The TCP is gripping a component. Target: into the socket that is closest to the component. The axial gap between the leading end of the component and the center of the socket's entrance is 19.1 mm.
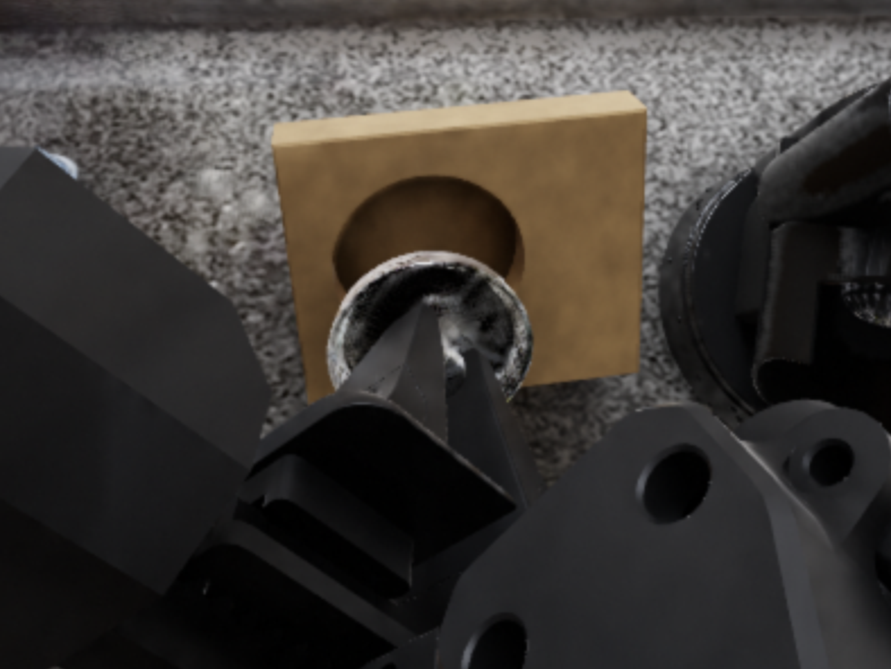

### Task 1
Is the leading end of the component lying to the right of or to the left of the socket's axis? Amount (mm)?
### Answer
Left, 3.8 mm

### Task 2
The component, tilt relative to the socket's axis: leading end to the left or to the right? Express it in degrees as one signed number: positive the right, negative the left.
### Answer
0

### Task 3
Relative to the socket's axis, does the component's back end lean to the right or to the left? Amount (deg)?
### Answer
0°

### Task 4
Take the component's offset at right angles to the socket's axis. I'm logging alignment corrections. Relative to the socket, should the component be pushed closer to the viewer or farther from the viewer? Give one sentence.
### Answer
It should be pushed closer to the viewer.

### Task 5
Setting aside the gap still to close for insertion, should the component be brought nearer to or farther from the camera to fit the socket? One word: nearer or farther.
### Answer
nearer

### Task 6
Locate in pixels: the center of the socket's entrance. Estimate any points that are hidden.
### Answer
(429, 265)

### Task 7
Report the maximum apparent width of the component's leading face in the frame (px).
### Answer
191 px

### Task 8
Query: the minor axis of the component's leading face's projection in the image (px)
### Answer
161 px

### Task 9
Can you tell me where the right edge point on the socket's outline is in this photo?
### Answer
(523, 244)

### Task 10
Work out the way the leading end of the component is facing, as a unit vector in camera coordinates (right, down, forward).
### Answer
[-0.13, -0.39, 0.91]

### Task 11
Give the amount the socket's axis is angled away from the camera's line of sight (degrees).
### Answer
28°

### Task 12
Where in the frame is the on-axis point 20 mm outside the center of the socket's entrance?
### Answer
(439, 307)

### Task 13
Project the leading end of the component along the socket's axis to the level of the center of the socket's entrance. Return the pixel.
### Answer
(419, 292)
